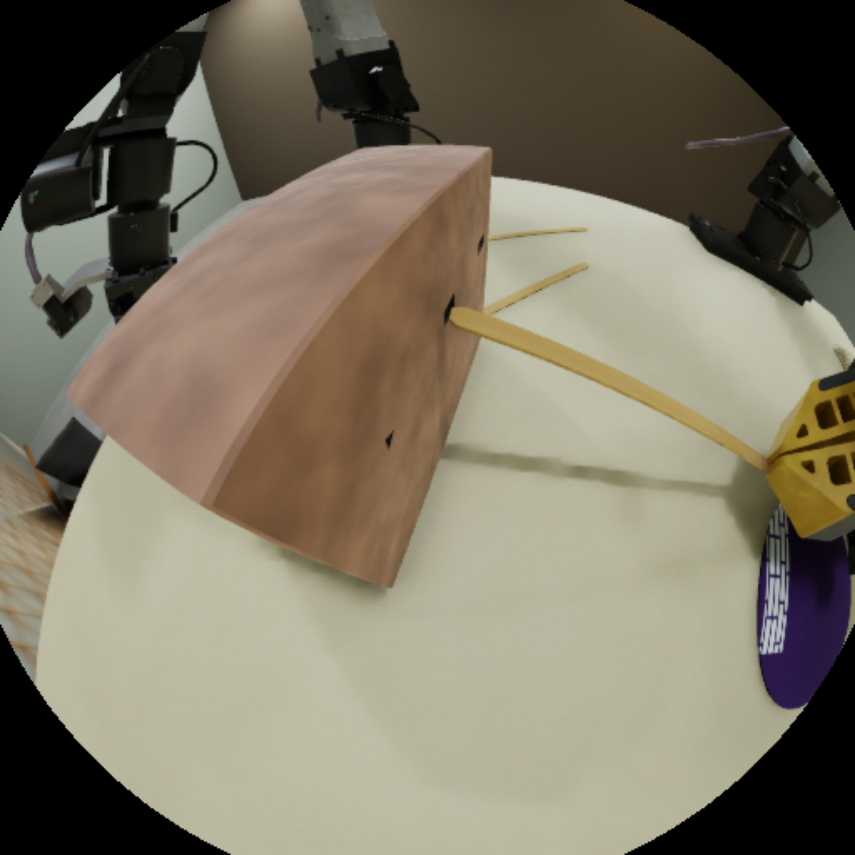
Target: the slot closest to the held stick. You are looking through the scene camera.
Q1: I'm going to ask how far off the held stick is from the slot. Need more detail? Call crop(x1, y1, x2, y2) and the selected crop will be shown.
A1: crop(370, 220, 570, 420)
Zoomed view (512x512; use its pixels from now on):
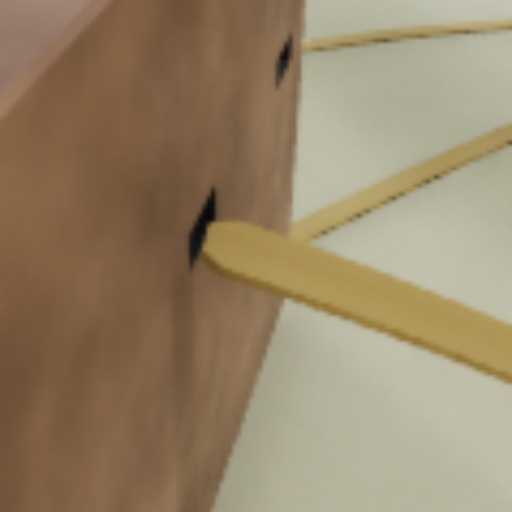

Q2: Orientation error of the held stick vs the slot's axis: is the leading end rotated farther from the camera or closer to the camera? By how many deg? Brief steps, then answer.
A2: If it were straight, the held stick would be seen about 77° from end-on
It's seen about 92° from end-on
Its back end leans 92 - 77 = 15° farther from the camera, so its leading end points closer to the camera
Answer: 15 deg closer

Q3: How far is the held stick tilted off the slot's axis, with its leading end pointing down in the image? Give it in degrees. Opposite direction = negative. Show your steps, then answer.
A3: Leading end at (204, 240)
20 mm back along its center line: (420, 317)
If it were straight, that would be at (439, 289)
The difference has a component of 33.2 px down in the image
At about 11.53 px/mm, that's 33.2 / 11.53 = 2.9 mm
Its back end leans asin(2.9 / 20) = 8° that way, so its leading end points up in the image
Answer: -8

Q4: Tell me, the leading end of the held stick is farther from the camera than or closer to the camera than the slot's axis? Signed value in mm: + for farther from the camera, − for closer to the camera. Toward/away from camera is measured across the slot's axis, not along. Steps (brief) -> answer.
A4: Leading end at (204, 240), slot at (203, 225)
Gap along the axis ≈ 2.3 mm
Pushed straight in, it lands at (178, 235)
Its miss has a component of 23.2 px closer to the camera
Scale that way ≈ 2.61 px/mm
Offset = 23.2 / 2.61 = 8.9 mm
Answer: -8.9
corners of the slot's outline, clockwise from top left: (214, 185), (214, 217), (191, 268), (190, 234)
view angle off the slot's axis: 77 deg
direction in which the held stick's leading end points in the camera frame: [-0.95, -0.29, -0.07]
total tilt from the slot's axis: 17 deg
